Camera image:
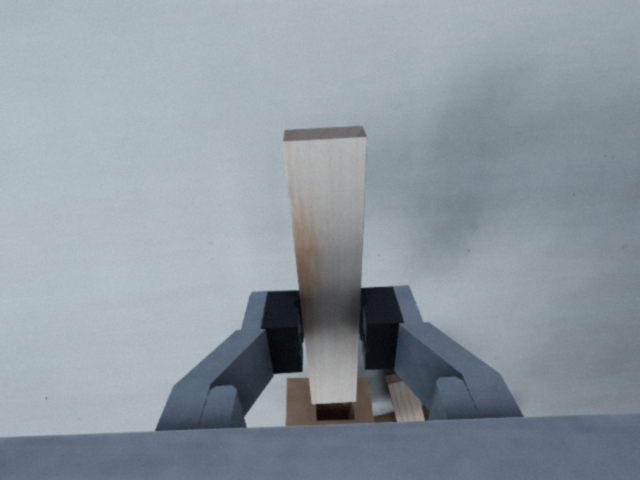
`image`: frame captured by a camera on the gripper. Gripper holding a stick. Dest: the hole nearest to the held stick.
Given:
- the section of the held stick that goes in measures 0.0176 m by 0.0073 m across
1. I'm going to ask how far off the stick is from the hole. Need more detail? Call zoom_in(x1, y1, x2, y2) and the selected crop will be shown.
zoom_in(180, 260, 400, 480)
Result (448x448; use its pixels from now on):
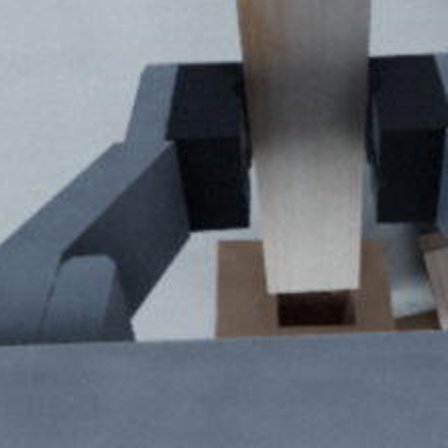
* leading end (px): [312, 273]
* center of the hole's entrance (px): [316, 307]
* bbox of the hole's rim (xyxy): [276, 288, 356, 327]
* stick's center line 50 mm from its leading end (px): [307, 102]
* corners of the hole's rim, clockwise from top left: [276, 290], [352, 288], [356, 325], [278, 327]
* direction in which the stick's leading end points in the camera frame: [0.04, 0.80, 0.60]
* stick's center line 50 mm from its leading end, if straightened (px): [345, 145]
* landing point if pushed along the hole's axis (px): [297, 332]

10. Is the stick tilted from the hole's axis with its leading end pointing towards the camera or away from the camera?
towards

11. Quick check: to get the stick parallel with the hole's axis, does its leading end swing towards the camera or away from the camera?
away

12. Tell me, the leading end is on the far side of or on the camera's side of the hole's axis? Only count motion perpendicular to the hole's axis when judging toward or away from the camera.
camera's side

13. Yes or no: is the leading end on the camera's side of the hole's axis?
yes

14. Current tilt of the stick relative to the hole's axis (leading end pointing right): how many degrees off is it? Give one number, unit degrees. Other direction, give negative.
8.5

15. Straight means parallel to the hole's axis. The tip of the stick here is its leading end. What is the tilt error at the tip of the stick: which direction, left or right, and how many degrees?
Right, 8.5°

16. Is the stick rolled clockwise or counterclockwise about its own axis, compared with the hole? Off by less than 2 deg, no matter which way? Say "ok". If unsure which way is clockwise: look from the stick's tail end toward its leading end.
ok

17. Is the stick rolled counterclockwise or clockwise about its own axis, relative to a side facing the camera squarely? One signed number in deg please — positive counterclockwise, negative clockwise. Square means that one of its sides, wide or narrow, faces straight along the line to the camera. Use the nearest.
2.4

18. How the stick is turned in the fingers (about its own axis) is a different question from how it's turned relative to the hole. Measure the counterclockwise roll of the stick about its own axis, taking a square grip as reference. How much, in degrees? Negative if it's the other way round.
1.2
